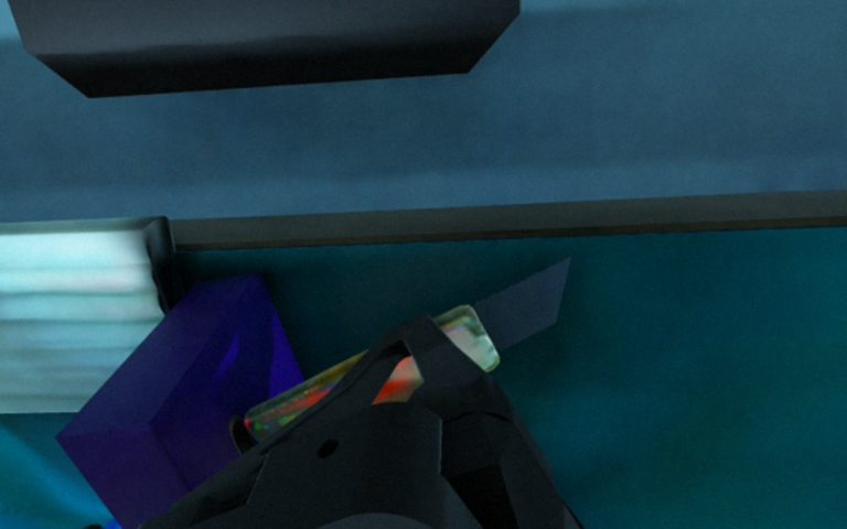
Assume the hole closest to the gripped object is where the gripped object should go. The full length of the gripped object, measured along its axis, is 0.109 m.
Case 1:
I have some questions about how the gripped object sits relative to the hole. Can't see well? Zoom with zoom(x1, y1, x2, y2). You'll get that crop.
zoom(80, 169, 440, 529)
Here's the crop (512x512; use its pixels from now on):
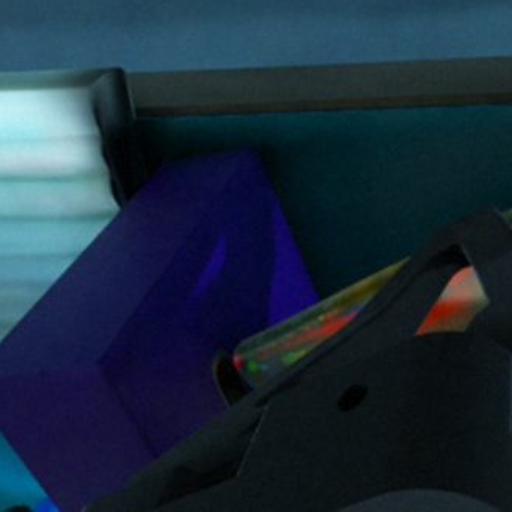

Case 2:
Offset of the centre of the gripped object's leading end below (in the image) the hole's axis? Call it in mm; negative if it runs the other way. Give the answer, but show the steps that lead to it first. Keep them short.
Leading end at [261, 388], hole at [240, 403]
Gap along the axis ≈ 5.1 mm
Pushed straight in, it lands at [240, 390]
Its miss has a component of 13.0 px up in the image
Scale that way ≈ 4.78 px/mm
Offset = 13.0 / 4.78 = 2.7 mm
Final answer: -2.7

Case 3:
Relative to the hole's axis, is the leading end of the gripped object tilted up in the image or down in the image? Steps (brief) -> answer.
Leading end at [261, 388]
30 mm back along its center line: [380, 329]
If it were straight, that would be at [392, 371]
The difference has a component of 42.6 px up in the image
At about 4.83 px/mm, that's 42.6 / 4.83 = 8.8 mm
Its rear end leans asin(8.8 / 30) = 17° that way, so its leading end points down in the image
Final answer: down
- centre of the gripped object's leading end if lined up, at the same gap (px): [262, 401]
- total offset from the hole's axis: 2.7 mm
